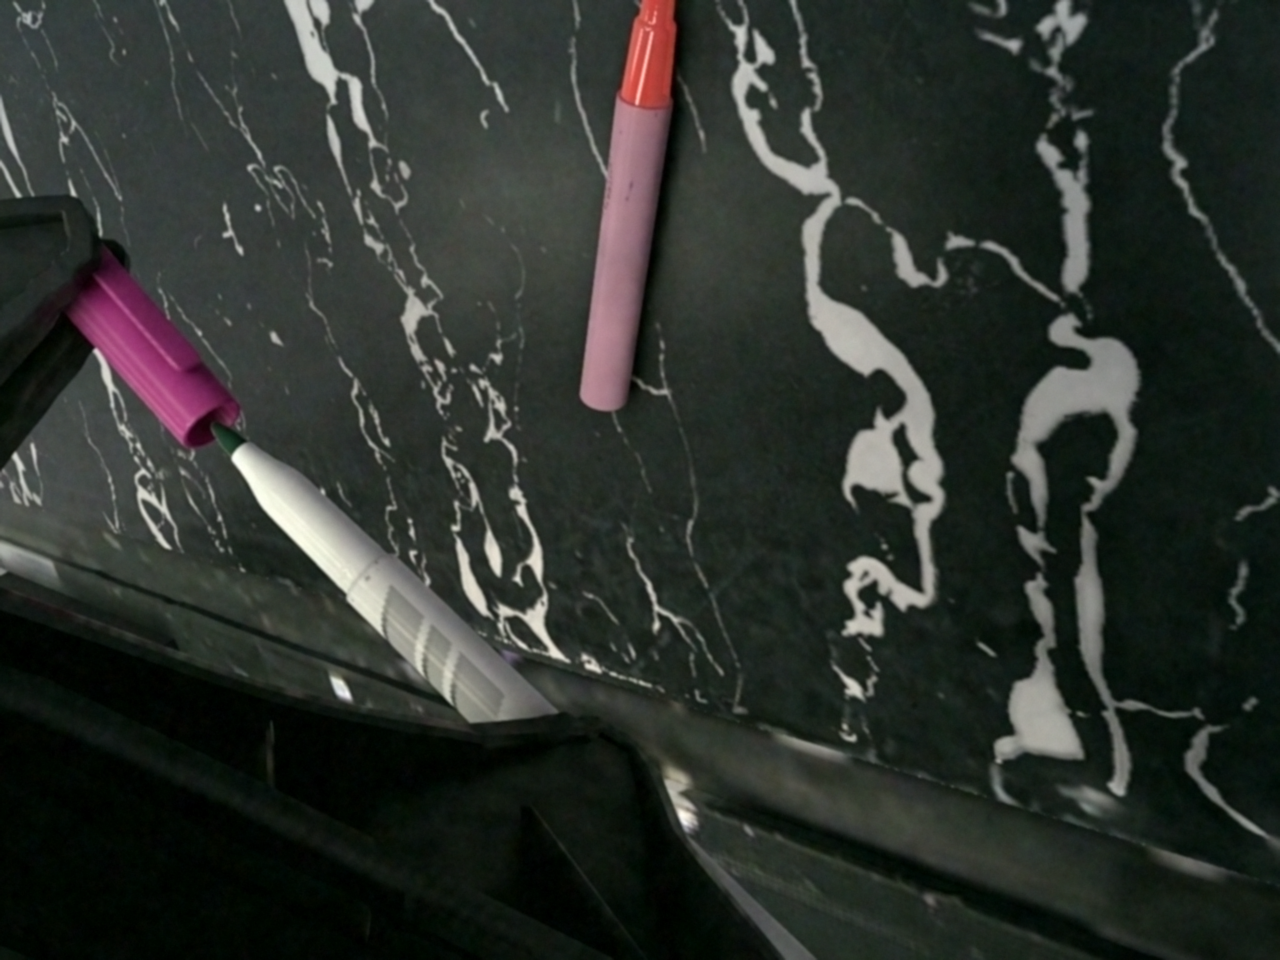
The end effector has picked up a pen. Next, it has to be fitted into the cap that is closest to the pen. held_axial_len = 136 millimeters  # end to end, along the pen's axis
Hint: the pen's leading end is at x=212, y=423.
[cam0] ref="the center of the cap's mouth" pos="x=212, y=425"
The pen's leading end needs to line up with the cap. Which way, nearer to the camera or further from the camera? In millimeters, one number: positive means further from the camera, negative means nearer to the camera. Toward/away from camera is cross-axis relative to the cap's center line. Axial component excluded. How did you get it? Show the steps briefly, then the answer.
Leading end at x=212, y=423, cap at x=212, y=425
Gap along the axis ≈ 0.2 mm
Pushed straight in, it lands at x=211, y=422
Its miss has a component of 2.8 px nearer to the camera
Scale that way ≈ 2.79 px/mm
Offset = 2.8 / 2.79 = 1.0 mm
=> 1.0
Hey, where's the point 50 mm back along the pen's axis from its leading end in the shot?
x=433, y=638
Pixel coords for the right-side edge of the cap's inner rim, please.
x=235, y=406
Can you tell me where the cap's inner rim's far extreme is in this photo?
x=220, y=434
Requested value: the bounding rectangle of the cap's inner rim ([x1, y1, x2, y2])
[187, 404, 236, 446]
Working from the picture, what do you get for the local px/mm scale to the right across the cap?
6.4
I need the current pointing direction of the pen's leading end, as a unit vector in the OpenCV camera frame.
[-0.73, -0.66, 0.17]
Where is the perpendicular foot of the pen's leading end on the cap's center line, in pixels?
x=213, y=426
